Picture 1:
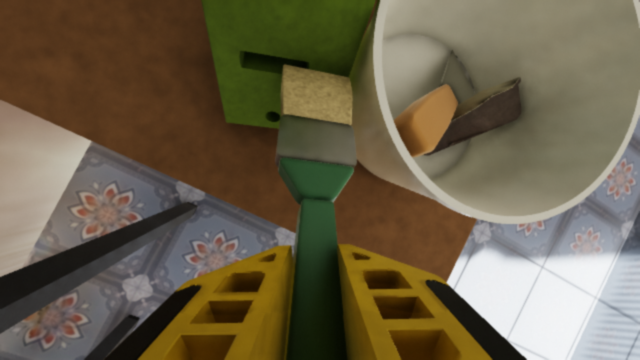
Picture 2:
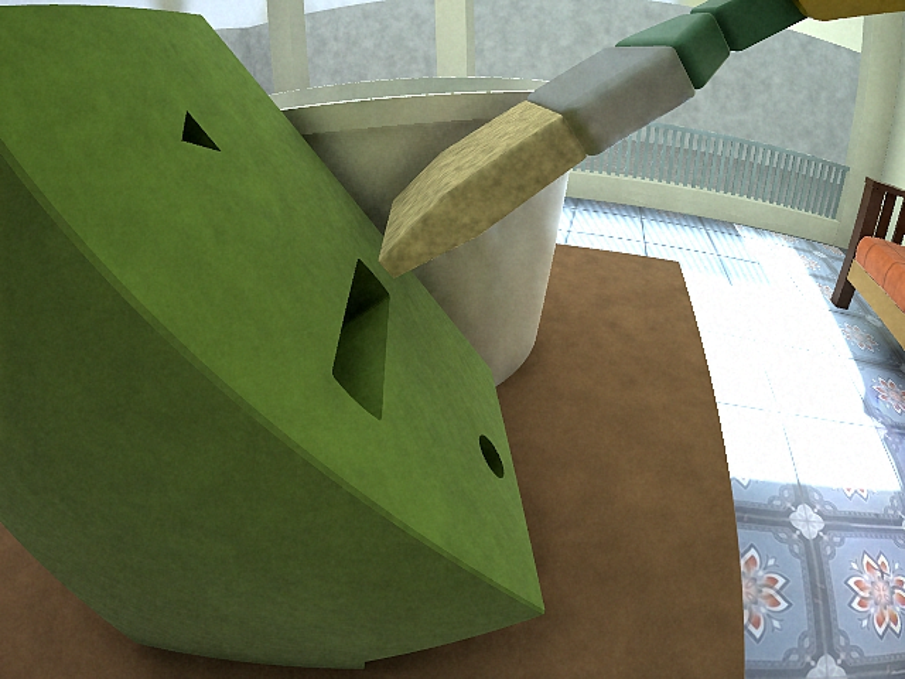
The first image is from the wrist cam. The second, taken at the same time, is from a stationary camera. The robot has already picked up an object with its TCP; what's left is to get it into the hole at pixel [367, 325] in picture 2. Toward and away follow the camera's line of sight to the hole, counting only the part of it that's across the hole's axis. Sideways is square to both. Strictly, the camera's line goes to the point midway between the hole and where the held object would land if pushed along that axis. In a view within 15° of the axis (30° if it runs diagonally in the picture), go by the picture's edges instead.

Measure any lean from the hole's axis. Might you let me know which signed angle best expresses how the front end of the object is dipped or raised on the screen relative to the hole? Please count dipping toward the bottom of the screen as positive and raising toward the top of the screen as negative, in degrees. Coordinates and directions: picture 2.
+2°
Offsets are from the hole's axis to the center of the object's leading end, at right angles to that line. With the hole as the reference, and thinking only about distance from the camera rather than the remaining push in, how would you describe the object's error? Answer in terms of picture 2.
Further from the camera than the target
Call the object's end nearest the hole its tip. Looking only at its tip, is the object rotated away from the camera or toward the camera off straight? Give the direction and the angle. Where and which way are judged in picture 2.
Away from the camera, 2°
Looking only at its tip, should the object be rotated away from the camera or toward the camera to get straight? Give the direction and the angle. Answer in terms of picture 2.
Toward the camera, 2°
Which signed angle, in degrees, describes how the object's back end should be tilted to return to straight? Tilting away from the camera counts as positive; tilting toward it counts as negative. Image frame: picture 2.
+2°
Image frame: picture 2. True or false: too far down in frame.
False
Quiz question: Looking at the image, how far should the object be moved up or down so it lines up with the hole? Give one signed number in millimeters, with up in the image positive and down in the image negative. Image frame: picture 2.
-14 mm
